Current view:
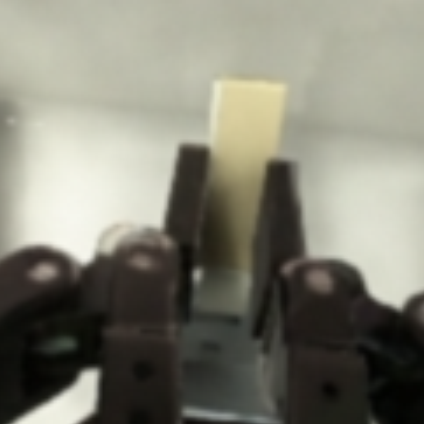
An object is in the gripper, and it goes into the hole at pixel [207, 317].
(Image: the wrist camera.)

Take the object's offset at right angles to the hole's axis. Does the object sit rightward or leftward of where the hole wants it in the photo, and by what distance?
Rightward, 3.4 mm
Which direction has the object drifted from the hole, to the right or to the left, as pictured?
It has drifted to the right.
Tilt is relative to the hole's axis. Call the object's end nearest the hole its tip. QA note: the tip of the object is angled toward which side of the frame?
Right
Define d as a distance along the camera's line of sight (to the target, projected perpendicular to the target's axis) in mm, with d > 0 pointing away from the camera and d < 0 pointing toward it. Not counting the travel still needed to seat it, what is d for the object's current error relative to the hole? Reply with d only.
-4.0
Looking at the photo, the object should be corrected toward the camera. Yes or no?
No
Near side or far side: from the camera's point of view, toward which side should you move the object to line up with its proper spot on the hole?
Far side
